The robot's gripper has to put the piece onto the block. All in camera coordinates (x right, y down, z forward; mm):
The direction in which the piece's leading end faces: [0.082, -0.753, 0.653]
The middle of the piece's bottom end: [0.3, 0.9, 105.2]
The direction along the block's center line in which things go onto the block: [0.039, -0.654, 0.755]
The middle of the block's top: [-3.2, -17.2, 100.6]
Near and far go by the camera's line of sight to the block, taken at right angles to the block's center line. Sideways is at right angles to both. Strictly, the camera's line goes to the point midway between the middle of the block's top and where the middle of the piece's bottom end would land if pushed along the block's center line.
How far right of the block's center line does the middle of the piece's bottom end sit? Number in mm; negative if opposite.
5

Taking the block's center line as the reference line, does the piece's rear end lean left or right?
Left

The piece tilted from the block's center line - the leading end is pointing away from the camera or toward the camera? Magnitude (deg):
Toward, 8 deg

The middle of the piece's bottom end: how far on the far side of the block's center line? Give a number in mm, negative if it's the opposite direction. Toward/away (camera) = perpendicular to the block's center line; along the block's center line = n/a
16
